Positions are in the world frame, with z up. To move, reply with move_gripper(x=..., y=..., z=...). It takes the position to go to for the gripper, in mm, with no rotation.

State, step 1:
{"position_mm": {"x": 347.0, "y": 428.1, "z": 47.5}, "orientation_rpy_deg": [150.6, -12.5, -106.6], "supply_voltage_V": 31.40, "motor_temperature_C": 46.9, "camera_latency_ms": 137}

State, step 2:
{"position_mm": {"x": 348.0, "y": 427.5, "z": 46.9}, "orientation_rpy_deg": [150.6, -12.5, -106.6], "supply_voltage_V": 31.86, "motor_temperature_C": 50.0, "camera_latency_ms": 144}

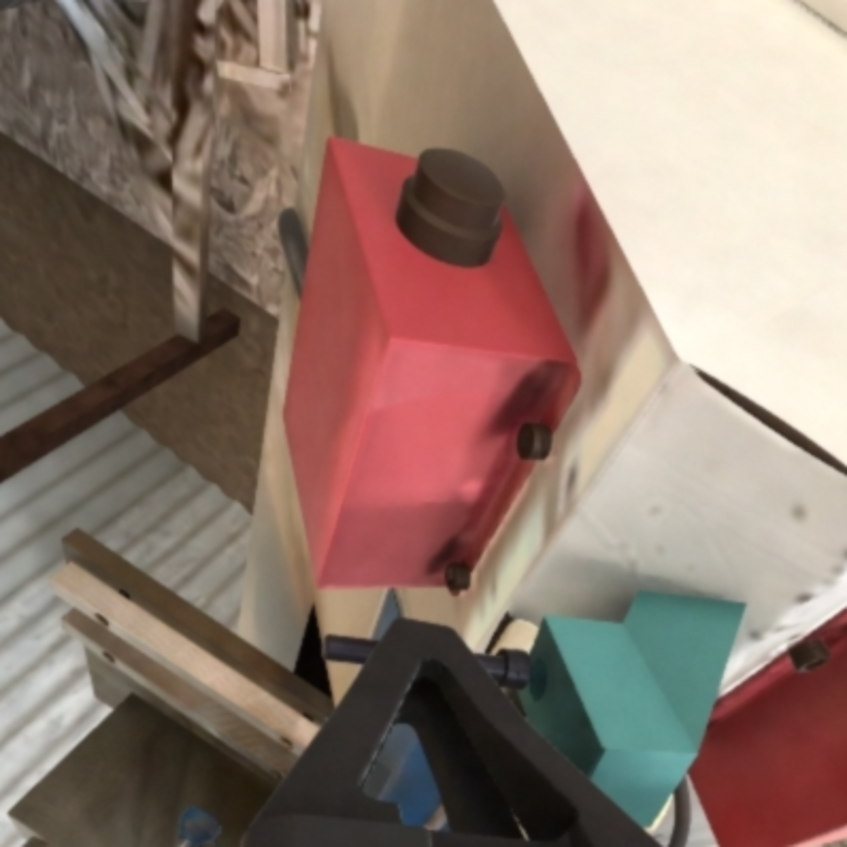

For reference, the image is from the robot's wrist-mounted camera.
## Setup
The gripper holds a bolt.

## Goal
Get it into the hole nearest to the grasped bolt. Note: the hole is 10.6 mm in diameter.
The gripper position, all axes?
{"x": 348.0, "y": 427.5, "z": 46.9}
